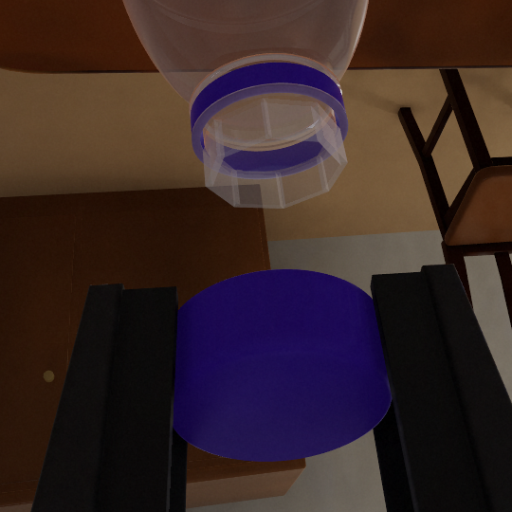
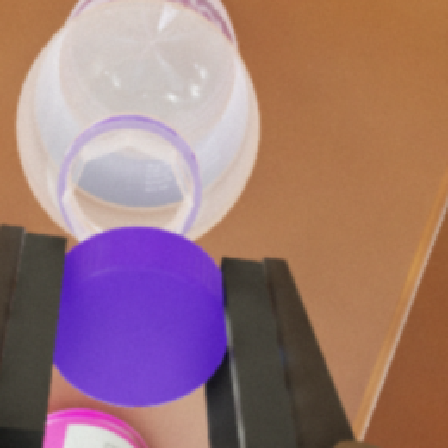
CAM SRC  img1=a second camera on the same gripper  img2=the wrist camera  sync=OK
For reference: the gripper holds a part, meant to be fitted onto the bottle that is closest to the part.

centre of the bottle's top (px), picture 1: (276, 174)
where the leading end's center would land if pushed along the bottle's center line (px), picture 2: (143, 241)
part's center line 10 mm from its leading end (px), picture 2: (137, 335)
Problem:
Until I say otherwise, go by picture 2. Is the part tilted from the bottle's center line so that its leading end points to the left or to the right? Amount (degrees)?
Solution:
left, 3 deg
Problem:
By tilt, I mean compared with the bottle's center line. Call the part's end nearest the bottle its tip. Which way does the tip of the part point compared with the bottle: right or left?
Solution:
Left
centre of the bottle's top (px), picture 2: (127, 203)
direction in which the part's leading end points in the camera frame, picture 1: [-0.08, -0.63, 0.77]
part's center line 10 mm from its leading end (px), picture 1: (280, 399)
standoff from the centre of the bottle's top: 34 mm
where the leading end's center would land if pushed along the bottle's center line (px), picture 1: (252, 154)
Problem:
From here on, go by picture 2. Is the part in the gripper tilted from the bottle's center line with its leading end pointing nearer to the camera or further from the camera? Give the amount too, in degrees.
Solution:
nearer, 15 deg
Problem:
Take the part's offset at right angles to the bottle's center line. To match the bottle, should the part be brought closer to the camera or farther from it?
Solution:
Closer
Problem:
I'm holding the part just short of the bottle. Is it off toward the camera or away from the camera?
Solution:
It's off away from the camera.
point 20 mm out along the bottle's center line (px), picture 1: (290, 271)
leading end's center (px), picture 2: (137, 300)
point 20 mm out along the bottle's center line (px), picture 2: (123, 233)
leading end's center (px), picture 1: (275, 337)
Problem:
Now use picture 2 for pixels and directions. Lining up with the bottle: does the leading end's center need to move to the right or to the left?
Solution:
left
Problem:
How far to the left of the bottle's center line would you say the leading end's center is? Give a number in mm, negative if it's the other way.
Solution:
-4
